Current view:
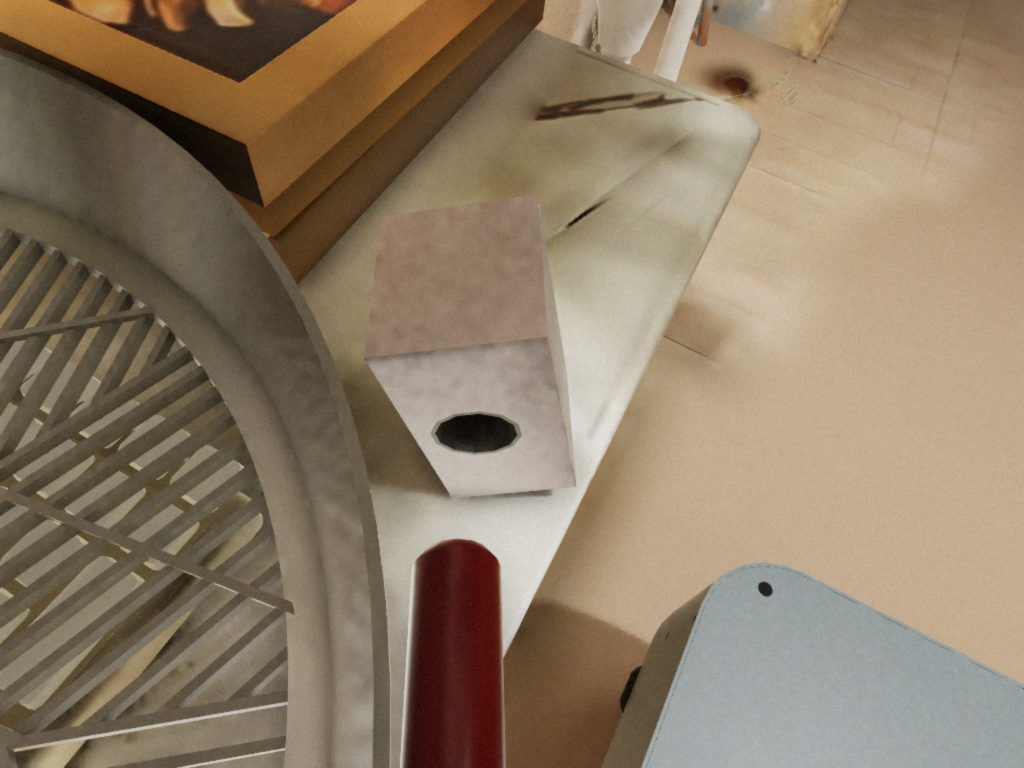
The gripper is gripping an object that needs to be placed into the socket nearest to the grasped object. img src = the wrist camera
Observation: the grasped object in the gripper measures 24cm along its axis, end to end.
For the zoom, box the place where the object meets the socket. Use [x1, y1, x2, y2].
[210, 298, 680, 768]
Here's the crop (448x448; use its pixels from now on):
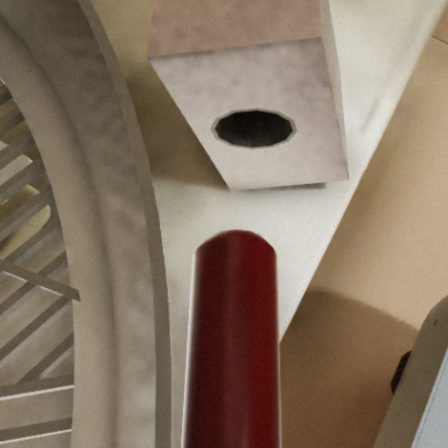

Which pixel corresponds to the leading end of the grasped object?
(235, 239)

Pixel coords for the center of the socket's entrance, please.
(254, 129)

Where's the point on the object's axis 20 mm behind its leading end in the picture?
(234, 322)

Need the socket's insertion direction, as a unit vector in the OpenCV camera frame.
[-0.03, -0.84, 0.54]

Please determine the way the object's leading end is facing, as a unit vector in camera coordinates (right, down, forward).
[-0.03, -0.81, 0.58]

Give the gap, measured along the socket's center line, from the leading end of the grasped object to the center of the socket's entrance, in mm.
30.5

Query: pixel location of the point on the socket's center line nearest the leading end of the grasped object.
(253, 237)

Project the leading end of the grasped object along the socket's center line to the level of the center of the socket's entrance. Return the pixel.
(237, 132)

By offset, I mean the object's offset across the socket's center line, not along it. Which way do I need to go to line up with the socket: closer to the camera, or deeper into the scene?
Closer to the camera.

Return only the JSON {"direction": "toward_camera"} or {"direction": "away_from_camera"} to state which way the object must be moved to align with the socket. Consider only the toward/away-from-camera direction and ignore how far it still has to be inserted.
{"direction": "toward_camera"}

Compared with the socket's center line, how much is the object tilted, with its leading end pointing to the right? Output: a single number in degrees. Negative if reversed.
0

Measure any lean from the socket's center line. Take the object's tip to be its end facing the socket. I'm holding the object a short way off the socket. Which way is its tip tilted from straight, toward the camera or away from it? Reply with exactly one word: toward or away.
away

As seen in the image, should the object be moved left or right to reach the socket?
Right

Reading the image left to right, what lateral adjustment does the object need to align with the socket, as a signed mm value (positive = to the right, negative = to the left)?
+4.5 mm

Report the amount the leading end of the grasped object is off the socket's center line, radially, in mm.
4.7
